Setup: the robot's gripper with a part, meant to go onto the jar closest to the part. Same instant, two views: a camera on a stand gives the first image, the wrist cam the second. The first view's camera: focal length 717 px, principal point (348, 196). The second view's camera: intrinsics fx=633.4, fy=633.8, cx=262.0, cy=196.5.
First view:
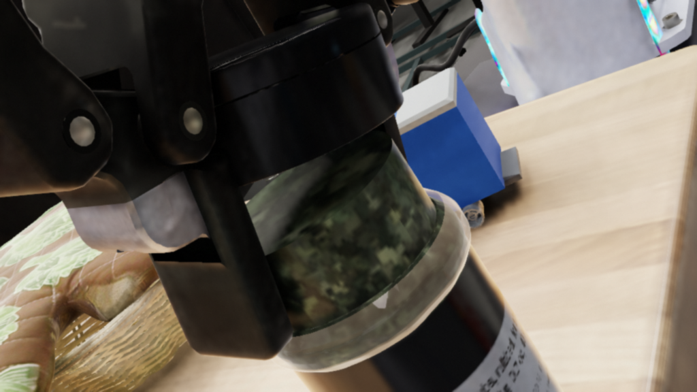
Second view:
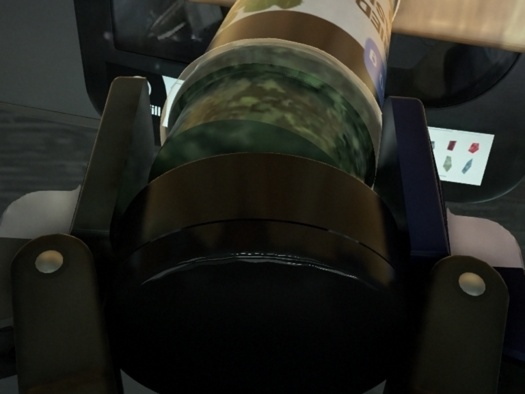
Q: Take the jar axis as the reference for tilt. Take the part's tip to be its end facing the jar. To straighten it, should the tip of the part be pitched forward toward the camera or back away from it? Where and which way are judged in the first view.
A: The tip should be pitched back away from the camera.
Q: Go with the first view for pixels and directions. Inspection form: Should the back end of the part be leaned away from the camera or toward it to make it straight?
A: The back end should be leaned 3° toward the camera.
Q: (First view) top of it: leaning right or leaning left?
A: right
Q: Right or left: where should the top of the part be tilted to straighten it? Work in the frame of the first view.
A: left
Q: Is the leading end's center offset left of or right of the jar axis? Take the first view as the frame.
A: Right
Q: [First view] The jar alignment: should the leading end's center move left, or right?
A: Left
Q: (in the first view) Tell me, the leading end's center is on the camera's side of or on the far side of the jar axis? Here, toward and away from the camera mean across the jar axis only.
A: Far side
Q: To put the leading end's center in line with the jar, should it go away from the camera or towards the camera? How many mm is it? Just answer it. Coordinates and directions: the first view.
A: Towards, 2.3 mm
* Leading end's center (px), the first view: (284, 143)
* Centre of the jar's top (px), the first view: (302, 193)
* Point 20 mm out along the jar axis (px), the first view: (243, 110)
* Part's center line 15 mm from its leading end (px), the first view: (254, 70)
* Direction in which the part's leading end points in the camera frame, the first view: [0.35, 0.90, 0.28]
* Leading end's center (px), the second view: (258, 251)
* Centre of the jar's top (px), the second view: (250, 211)
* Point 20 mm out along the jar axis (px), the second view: (225, 288)
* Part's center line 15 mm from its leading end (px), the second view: (256, 324)
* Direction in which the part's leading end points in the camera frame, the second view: [0.02, -0.74, 0.68]
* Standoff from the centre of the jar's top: 9.8 mm
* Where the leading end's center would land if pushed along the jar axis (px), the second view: (269, 216)
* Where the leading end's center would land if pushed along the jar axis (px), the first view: (311, 182)
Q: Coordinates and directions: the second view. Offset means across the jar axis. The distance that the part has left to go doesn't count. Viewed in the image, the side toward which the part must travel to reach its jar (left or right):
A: Left
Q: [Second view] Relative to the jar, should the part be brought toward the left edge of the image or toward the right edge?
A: It should be brought toward the left edge.
